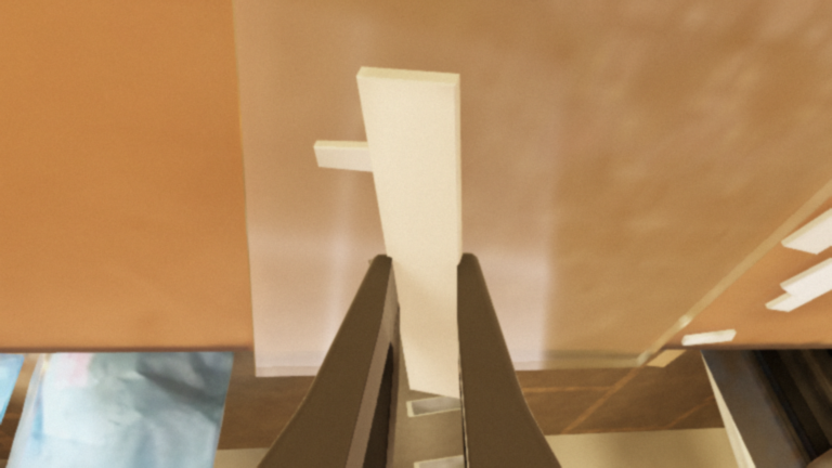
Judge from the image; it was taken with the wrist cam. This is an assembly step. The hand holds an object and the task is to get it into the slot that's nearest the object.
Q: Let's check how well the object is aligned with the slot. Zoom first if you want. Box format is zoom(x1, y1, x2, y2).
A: zoom(370, 298, 540, 468)
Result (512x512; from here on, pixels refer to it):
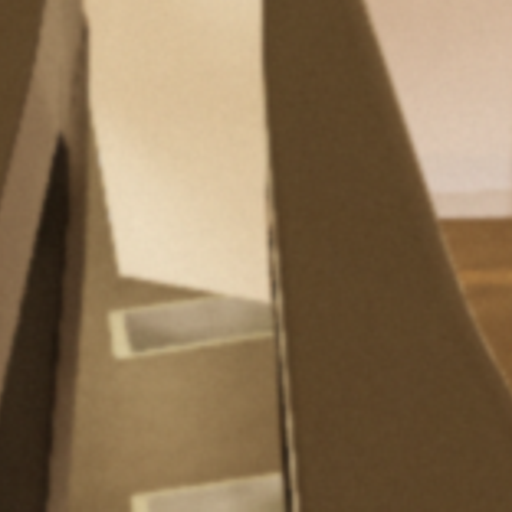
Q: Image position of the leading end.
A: (200, 276)
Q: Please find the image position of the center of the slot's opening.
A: (210, 320)
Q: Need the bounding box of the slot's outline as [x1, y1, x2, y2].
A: [122, 287, 298, 354]
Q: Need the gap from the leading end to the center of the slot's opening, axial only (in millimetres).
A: 2.5
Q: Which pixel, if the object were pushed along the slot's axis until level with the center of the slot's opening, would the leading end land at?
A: (201, 288)
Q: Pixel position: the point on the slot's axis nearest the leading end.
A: (208, 309)
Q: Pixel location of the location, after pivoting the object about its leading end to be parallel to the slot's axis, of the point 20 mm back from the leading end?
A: (187, 165)
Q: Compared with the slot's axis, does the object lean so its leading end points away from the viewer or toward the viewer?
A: Toward
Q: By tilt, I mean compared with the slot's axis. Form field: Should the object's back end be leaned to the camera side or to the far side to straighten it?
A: The back end should be leaned 5° to the camera side.
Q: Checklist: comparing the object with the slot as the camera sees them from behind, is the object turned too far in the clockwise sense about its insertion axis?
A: Yes
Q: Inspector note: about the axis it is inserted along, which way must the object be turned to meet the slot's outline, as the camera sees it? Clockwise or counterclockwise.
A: counterclockwise
